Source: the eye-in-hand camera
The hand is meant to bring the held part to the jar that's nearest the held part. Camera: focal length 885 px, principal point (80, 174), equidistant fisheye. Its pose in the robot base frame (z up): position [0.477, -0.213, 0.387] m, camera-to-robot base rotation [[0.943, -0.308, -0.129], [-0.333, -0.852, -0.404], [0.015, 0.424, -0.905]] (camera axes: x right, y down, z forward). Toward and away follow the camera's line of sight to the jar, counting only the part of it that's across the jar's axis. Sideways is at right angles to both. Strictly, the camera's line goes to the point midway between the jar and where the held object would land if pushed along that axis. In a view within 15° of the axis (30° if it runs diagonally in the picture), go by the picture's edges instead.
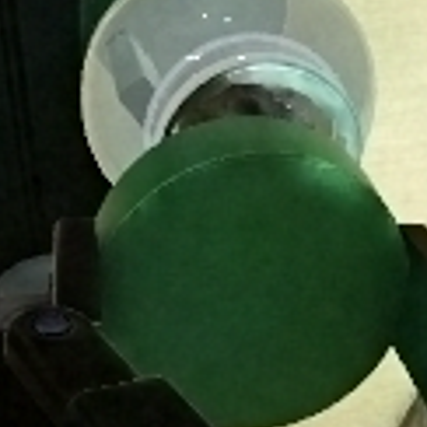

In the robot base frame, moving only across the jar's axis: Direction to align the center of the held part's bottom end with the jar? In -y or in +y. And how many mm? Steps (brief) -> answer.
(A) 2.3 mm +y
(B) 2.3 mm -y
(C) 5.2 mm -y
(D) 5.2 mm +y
Move right ≈ 12.2 mm, along [1.00, 0.09, 0.00]
Move away from the camera ≈ -1.2 mm, along [0.09, -1.00, 0.00]
y: 12.2 × 0.09 + -1.2 × -1.0 = 2.3 mm
=> A
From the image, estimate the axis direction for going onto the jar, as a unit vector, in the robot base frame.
[0.00, 0.00, -1.00]
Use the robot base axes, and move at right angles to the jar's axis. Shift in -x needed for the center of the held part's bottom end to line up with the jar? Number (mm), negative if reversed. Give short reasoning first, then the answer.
Move right ≈ 12.2 mm, along [1.00, 0.09, 0.00]
Move away from the camera ≈ -1.2 mm, along [0.09, -1.00, 0.00]
x: 12.2 × 1.0 + -1.2 × 0.09 = 12.1 mm
=> -12.1
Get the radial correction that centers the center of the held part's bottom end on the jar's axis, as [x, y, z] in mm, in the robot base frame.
[12.1, 2.3, 0.0]
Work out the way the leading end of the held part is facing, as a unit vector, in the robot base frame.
[0.00, -0.06, -1.00]
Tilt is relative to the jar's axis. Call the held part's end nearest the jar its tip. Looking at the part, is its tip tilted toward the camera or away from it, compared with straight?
away
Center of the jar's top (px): (262, 163)
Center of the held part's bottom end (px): (240, 260)
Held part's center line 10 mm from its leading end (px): (248, 284)
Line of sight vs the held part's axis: 29°
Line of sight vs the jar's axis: 27°
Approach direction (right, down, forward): [-0.01, -0.42, 0.91]
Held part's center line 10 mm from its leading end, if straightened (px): (249, 287)
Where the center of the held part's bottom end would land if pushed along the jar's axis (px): (215, 188)
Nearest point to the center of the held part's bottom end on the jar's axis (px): (295, 232)
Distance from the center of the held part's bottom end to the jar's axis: 12.3 mm
